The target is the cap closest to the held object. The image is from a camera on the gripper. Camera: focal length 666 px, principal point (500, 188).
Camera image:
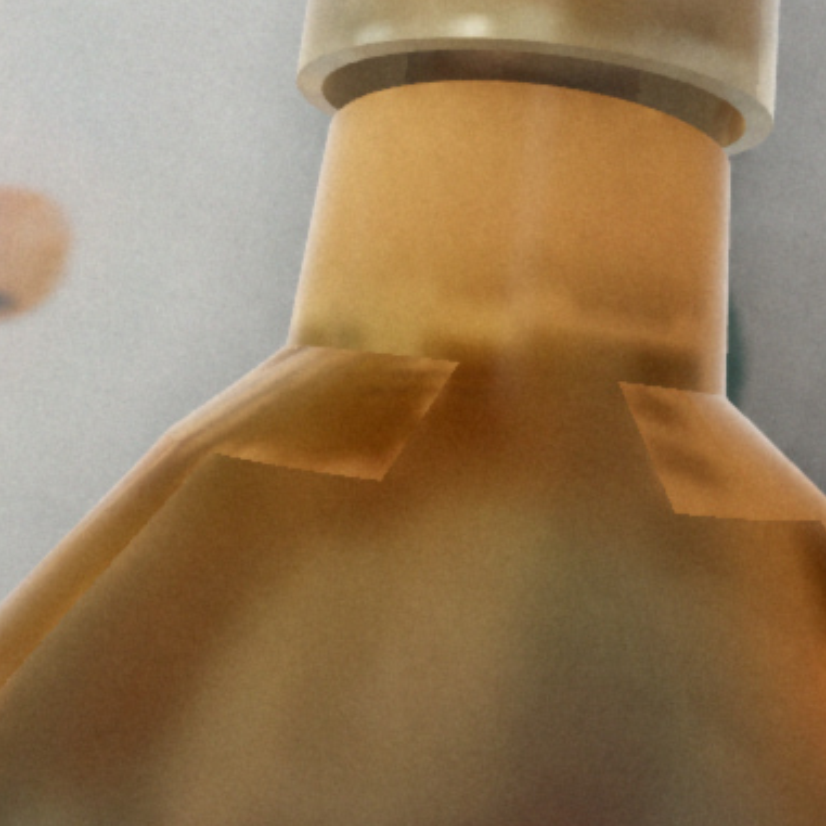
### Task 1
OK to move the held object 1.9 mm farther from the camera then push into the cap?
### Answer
Not yet. That move goes the wrong way. Swing the held object's back end 8 degrees farther from the camera, pivoting on its leading end. Move the held object 1.9 mm closer to the camera. Then slide it straight in.

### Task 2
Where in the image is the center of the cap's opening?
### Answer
(529, 122)

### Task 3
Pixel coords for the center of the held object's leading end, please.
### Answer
(525, 166)

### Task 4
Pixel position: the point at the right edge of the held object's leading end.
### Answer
(720, 187)

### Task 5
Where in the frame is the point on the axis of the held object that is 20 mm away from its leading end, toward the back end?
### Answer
(500, 396)

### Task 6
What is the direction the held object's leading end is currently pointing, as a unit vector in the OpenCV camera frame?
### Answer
[0.11, -0.95, 0.28]

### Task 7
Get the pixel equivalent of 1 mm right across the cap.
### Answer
11.3

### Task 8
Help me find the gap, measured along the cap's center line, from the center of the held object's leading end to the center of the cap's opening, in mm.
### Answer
3.6

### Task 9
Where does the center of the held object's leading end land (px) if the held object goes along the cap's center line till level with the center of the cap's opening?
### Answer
(529, 127)
